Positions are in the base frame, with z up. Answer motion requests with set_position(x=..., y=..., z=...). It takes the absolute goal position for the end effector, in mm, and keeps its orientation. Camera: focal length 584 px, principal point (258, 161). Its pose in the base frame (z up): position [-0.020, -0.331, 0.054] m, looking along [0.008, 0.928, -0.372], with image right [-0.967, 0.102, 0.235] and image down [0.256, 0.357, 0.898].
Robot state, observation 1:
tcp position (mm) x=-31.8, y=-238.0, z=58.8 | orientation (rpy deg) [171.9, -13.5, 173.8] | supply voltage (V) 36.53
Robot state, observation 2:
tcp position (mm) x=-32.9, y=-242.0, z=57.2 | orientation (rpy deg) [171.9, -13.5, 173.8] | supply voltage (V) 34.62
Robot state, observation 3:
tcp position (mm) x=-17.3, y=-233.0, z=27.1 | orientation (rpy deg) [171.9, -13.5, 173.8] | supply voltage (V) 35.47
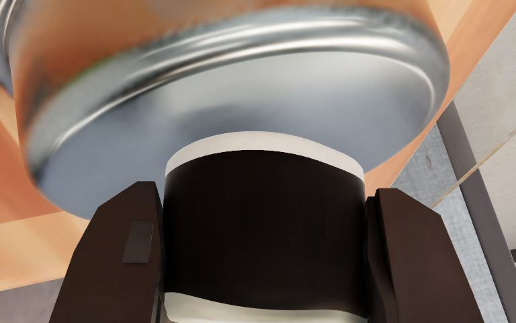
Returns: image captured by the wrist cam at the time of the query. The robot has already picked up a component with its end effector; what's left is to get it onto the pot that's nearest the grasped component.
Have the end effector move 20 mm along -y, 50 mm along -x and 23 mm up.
set_position(x=-67.3, y=-253.0, z=50.1)
